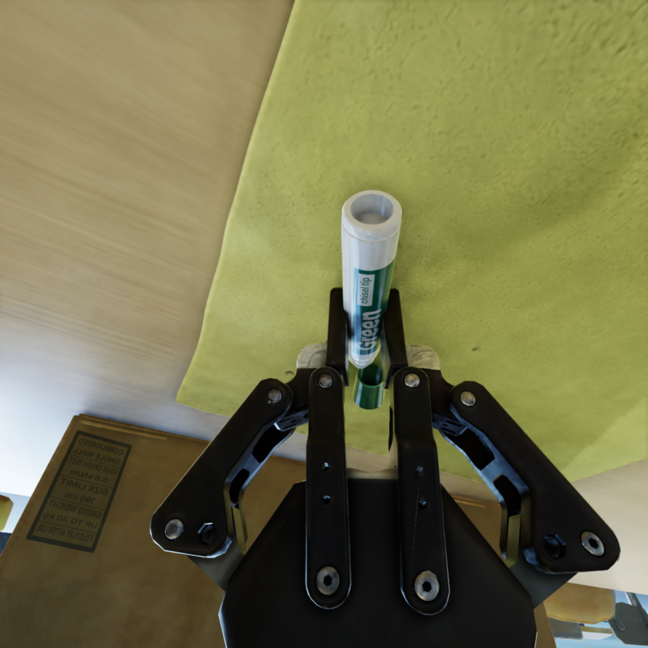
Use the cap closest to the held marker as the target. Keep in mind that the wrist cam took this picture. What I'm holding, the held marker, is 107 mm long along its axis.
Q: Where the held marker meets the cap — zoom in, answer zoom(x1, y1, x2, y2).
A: zoom(300, 300, 410, 410)
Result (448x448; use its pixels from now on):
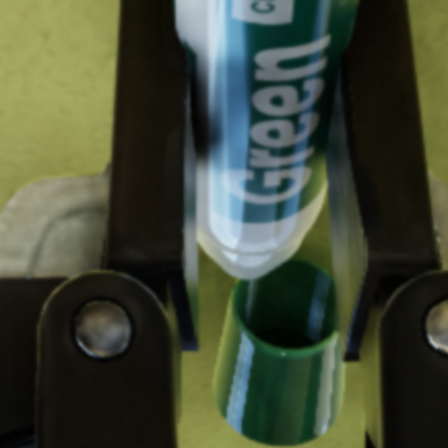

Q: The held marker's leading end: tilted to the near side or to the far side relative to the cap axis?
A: far side

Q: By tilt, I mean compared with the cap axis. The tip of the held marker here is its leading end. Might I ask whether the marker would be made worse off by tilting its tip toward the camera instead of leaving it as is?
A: No

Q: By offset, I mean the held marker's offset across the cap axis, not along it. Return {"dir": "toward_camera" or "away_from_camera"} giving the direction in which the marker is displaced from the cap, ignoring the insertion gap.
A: {"dir": "away_from_camera"}

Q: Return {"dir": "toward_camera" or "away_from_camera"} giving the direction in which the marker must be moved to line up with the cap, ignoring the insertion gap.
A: {"dir": "toward_camera"}
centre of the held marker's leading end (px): (247, 251)
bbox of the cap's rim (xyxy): [235, 259, 343, 349]
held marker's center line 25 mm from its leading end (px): (253, 165)
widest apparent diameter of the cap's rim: 109 px
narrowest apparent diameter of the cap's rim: 89 px
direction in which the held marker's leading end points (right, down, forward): [0.06, 0.50, 0.86]
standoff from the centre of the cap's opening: 8.5 mm
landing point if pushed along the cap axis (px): (243, 288)
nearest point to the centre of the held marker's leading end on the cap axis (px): (294, 266)
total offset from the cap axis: 6.5 mm
